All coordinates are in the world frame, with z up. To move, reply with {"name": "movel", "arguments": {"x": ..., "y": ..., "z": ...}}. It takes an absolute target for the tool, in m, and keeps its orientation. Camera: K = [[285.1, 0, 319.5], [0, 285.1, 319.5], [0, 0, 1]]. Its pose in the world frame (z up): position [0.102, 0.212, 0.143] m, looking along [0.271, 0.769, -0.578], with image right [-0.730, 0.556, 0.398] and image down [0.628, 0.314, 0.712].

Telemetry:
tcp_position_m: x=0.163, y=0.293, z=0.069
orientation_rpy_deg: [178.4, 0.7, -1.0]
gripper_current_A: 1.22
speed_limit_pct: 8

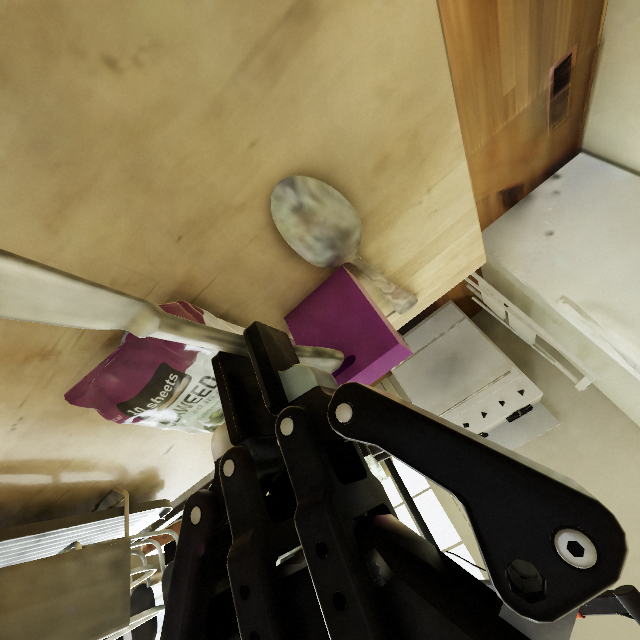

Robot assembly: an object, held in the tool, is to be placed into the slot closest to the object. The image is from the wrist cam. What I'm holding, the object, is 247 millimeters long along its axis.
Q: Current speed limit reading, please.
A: 8%
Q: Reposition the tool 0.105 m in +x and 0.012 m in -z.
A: {"name": "movel", "arguments": {"x": 0.268, "y": 0.293, "z": 0.057}}
